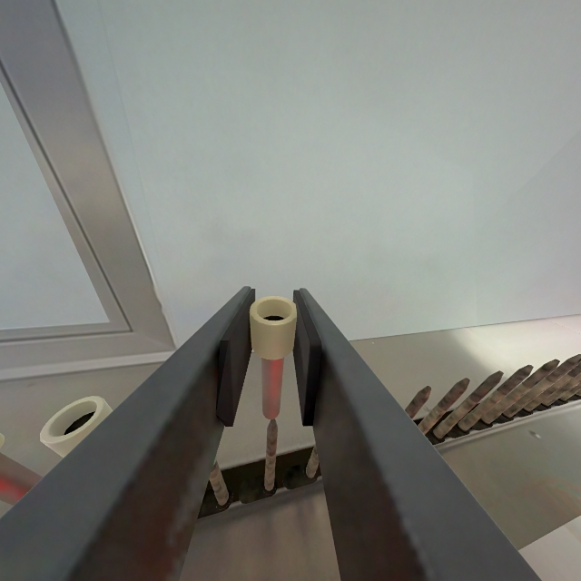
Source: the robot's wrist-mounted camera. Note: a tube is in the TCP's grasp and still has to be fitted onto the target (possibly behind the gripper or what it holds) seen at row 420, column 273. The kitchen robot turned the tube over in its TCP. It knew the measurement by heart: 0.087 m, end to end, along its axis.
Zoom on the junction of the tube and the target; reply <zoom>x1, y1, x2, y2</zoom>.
<zoom>200, 370, 300, 470</zoom>
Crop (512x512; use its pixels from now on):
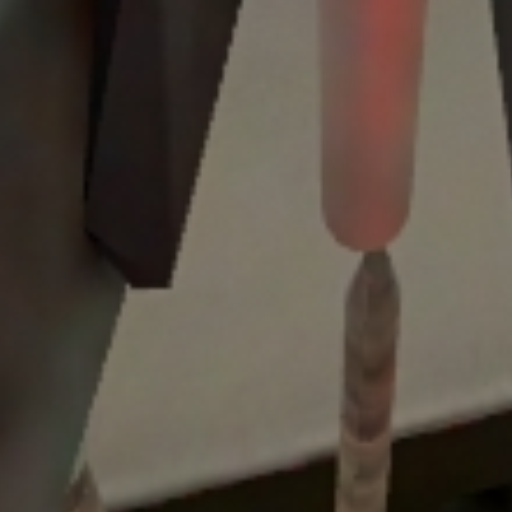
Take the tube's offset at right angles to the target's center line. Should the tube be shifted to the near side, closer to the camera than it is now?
No
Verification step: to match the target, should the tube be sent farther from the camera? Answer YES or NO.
YES
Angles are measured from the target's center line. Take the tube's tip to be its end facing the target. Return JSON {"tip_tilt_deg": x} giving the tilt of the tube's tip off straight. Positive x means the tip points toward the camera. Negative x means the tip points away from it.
{"tip_tilt_deg": -2}
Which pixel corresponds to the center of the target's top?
[375, 259]
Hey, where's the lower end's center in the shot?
[366, 200]
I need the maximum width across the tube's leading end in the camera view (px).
99 px
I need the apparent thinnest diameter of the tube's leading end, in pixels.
88 px
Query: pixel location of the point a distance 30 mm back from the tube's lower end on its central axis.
[370, 69]
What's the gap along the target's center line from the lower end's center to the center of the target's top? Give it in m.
0.0223 m
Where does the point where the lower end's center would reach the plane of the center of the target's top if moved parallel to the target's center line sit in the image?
[362, 282]
